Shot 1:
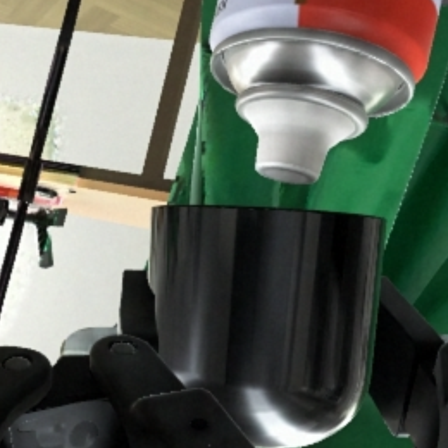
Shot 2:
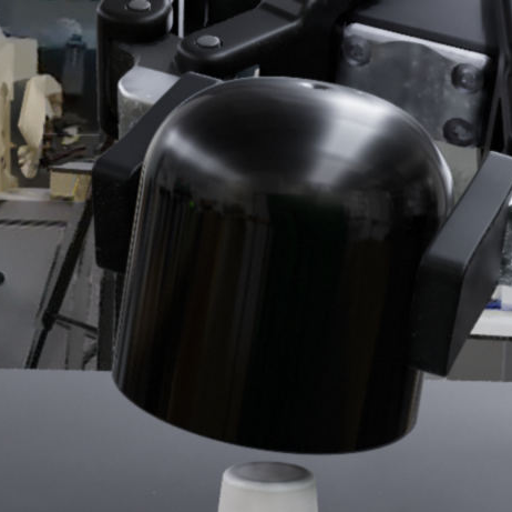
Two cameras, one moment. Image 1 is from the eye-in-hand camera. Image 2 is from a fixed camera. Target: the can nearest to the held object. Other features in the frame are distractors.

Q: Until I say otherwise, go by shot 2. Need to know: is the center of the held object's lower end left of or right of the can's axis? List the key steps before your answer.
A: Leading end at (263, 389), can at (269, 471)
Gap along the axis ≈ 12.0 mm
Pushed straight on, it lands at (261, 456)
Its miss has a component of 7.7 px left
Scale that way ≈ 5.83 px/mm
Offset = 7.7 / 5.83 = 1.3 mm
Final answer: left
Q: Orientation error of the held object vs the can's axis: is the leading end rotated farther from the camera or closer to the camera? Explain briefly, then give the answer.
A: If it were straight, the held object would be seen about 78° from end-on
It's seen about 69° from end-on
Its tail end leans 78 - 69 = 9° closer to the camera, so its leading end points farther from the camera
Final answer: farther
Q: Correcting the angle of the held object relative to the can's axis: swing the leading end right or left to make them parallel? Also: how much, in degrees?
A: 7 deg right
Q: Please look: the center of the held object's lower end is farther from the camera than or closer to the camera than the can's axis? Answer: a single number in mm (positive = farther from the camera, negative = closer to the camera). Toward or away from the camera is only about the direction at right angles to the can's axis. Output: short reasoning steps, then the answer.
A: Shot 2: leading end at (263, 389), can at (269, 471)
Shot 1: leading end at (264, 213), can at (285, 176)
Let g be the gap along the axis, d the offset away from shot 2's camera, and s the offset to the right in shot 2
s ≈ -1.3 mm
In shot 2 it looks 14.1 mm out along the axis: 0.97 g + 0.26 d = 14.1
In shot 1 it looks 9.4 mm out along the axis: 0.97 g - 0.24 d - 0.04 s = 9.4
Solving: g = 12.0 mm, d = 9.5 mm
Final answer: 9.5
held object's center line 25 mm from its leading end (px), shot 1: (257, 319)
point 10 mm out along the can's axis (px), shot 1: (276, 215)
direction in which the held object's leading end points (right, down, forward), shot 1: [0.06, -1.00, -0.05]
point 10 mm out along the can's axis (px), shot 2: (270, 413)
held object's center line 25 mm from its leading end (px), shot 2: (287, 252)
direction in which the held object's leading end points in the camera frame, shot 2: [-0.14, 0.94, 0.31]
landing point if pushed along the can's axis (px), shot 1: (276, 164)
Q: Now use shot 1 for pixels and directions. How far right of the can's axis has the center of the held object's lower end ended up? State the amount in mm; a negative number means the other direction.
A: -2.8
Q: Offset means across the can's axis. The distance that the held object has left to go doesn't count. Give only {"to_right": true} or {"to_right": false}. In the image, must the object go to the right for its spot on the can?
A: {"to_right": true}
